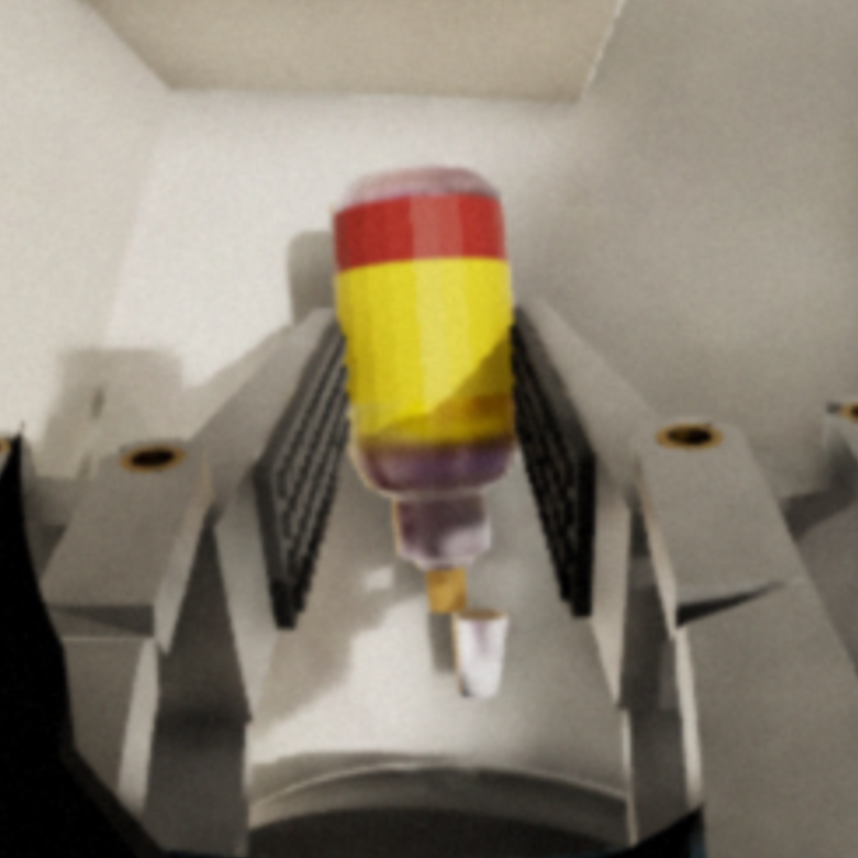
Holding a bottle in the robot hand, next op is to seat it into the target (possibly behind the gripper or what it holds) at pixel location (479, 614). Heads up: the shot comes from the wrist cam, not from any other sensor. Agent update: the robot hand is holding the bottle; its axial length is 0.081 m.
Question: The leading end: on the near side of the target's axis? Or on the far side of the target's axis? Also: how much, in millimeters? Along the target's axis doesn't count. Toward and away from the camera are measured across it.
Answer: Can't tell exactly from this view: somewhere between 7.0 mm to the near side and 5.0 mm to the far side. A closer look or another angle would help.
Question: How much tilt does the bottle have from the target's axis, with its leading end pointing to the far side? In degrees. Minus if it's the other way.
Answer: 4.5
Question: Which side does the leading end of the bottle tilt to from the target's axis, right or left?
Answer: right
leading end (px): [448, 606]
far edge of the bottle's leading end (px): [448, 600]
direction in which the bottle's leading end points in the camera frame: [0.08, 0.98, -0.18]
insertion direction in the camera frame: [-0.01, 0.97, -0.25]
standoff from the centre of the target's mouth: 2.5 mm
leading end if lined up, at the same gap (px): [479, 602]
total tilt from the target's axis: 6.8 deg
